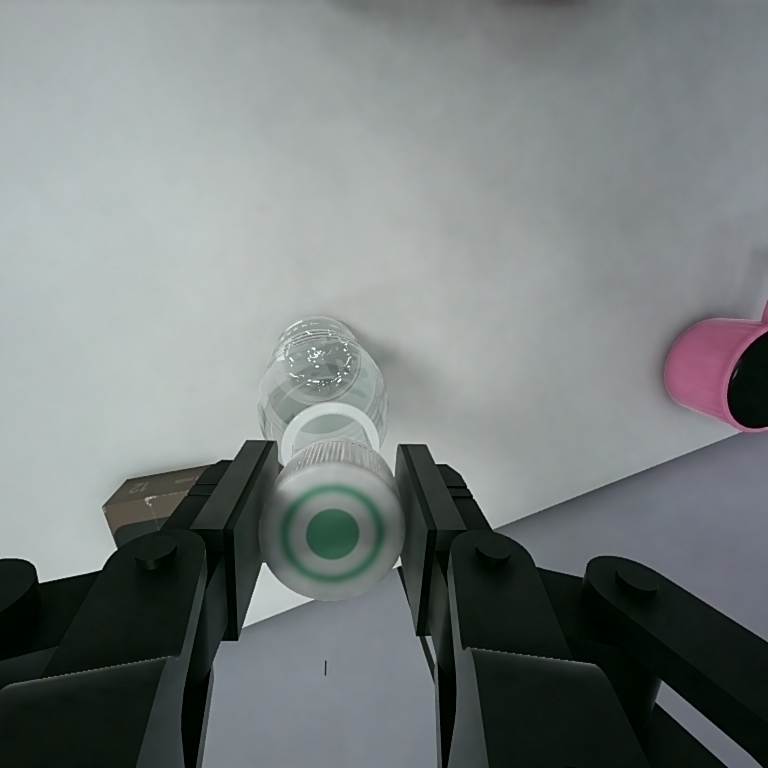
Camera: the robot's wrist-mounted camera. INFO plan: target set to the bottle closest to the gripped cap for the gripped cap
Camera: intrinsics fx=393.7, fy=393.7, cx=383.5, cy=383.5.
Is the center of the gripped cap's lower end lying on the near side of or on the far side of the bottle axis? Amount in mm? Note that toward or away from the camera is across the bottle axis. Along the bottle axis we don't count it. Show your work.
Leading end at (337, 496), bottle at (335, 475)
Gap along the axis ≈ 13.9 mm
Pushed straight on, it lands at (333, 470)
Its miss has a component of 6.2 px to the near side
Scale that way ≈ 3.15 px/mm
Offset = 6.2 / 3.15 = 2.0 mm
Answer: near side, 2.0 mm
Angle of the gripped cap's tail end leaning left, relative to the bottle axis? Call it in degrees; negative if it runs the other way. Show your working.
Leading end at (337, 496)
10 mm back along its center line: (335, 513)
If it were straight, that would be at (340, 519)
The difference has a component of 4.5 px left
At about 4.49 px/mm, that's 4.5 / 4.49 = 1.0 mm
Its tail end leans asin(1.0 / 10) = 6° that way, so its leading end points right
Answer: 6
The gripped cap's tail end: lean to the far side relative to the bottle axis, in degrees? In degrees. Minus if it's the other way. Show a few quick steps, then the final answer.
If it were straight, the gripped cap would be seen about 31° from end-on
It's seen about 22° from end-on
Its tail end leans 31 - 22 = 9° to the near side, so its leading end points to the far side
Answer: -9
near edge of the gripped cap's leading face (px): (328, 437)
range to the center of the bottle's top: 11.6 cm
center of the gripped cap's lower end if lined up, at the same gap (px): (340, 502)
